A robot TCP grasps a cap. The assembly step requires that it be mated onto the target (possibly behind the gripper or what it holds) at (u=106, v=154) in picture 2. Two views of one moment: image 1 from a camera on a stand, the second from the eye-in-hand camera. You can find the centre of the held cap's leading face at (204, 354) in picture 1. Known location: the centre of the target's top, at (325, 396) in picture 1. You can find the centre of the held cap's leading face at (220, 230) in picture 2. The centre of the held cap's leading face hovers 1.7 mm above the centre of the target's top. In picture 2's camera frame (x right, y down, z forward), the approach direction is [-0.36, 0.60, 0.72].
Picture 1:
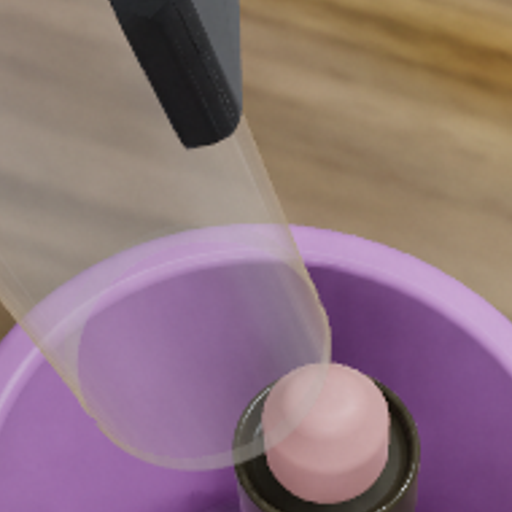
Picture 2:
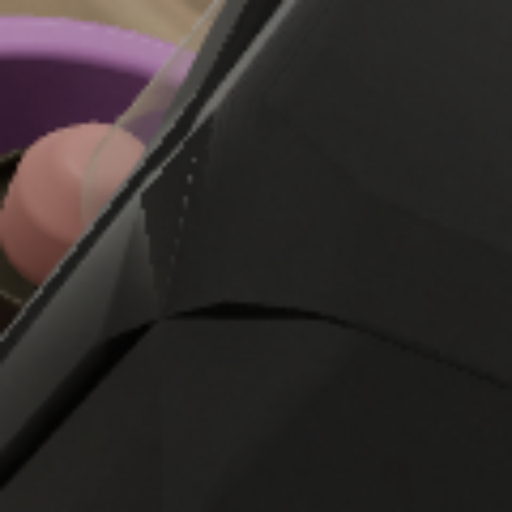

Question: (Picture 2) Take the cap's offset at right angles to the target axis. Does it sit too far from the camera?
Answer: No.
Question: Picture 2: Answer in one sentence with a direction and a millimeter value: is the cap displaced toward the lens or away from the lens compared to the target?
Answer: It is displaced 2.9 mm toward the lens.
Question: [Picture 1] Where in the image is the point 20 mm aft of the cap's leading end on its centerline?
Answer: (125, 227)
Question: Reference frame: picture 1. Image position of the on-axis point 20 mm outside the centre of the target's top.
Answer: (316, 267)
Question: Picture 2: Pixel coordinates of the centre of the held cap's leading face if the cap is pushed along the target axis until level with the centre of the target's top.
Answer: (213, 244)
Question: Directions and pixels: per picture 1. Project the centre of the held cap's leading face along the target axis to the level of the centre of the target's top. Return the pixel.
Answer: (206, 364)
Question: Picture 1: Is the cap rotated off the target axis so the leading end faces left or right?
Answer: Right
